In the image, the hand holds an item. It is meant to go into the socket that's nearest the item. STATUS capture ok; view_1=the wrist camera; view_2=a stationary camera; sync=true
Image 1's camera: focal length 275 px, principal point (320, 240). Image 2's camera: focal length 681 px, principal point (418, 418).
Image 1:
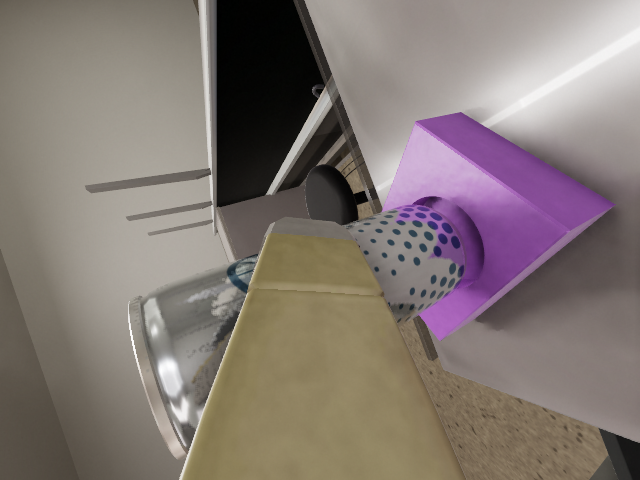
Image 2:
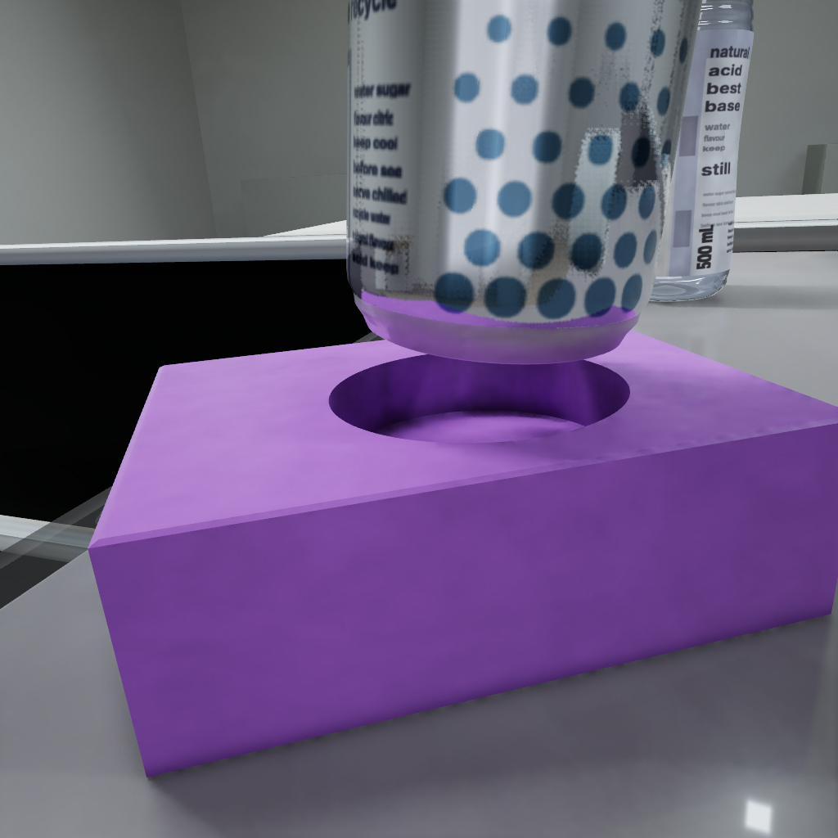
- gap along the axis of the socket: 11.0 mm
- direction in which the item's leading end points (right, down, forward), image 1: [0.83, -0.29, 0.48]
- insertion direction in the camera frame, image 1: [0.87, -0.31, 0.38]
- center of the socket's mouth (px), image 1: (437, 243)
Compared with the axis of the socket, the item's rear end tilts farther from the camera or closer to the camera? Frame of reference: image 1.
closer
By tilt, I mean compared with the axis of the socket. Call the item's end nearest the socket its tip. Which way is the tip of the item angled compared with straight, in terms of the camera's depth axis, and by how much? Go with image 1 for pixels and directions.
Away from the camera, 6°
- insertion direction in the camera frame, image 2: [0.06, 0.94, 0.34]
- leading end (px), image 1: (427, 247)
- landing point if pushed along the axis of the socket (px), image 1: (441, 241)
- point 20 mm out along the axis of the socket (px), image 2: (473, 280)
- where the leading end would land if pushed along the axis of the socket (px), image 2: (493, 386)
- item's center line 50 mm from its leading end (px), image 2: (519, 15)
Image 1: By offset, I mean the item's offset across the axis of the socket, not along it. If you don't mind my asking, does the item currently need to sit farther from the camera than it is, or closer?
farther
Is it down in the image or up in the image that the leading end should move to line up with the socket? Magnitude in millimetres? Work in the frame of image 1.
down, 0.1 mm
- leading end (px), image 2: (491, 329)
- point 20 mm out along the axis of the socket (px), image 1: (411, 254)
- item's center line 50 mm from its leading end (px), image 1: (357, 280)
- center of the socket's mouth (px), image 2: (476, 387)
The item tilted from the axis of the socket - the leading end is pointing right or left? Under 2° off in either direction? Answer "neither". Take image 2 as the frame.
left
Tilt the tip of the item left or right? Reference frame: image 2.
Right
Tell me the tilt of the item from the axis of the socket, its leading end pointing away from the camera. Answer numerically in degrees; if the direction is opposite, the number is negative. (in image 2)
1
